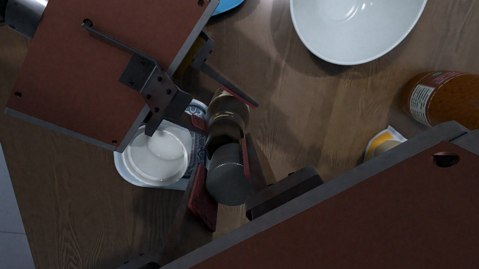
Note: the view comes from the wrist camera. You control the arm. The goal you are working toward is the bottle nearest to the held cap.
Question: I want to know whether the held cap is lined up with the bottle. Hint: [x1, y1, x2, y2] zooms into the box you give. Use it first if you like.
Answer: [170, 90, 280, 200]
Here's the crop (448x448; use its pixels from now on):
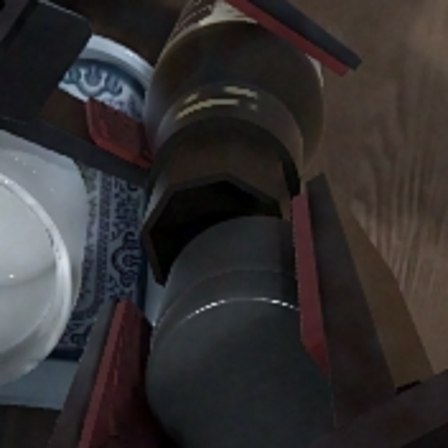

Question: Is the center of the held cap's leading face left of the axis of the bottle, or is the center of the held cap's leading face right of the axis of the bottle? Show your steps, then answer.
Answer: Leading end at x=258, y=303, bottle at x=216, y=243
Gap along the axis ≈ 5.8 mm
Pushed straight on, it lands at x=259, y=286
Its miss has a component of 46.9 px right
Scale that way ≈ 5.88 px/mm
Offset = 46.9 / 5.88 = 8.0 mm
Final answer: Right

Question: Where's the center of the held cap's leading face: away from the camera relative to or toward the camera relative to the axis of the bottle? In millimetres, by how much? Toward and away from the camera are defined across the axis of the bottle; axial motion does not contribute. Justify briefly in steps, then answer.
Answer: Leading end at x=258, y=303, bottle at x=216, y=243
Gap along the axis ≈ 5.8 mm
Pushed straight on, it lands at x=259, y=286
Its miss has a component of 39.8 px away from the camera
Scale that way ≈ 5.28 px/mm
Offset = 39.8 / 5.28 = 7.5 mm
Final answer: Away, 7.5 mm

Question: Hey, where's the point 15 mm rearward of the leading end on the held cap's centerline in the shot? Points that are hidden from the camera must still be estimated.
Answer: x=255, y=347

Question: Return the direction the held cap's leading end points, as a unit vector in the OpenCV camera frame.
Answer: [0.01, -0.33, 0.94]

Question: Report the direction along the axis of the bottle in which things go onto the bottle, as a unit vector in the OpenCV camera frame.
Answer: [0.00, -0.36, 0.93]

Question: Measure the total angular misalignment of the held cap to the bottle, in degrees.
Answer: 2°

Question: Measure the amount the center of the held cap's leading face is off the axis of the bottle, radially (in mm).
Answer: 11.0 mm
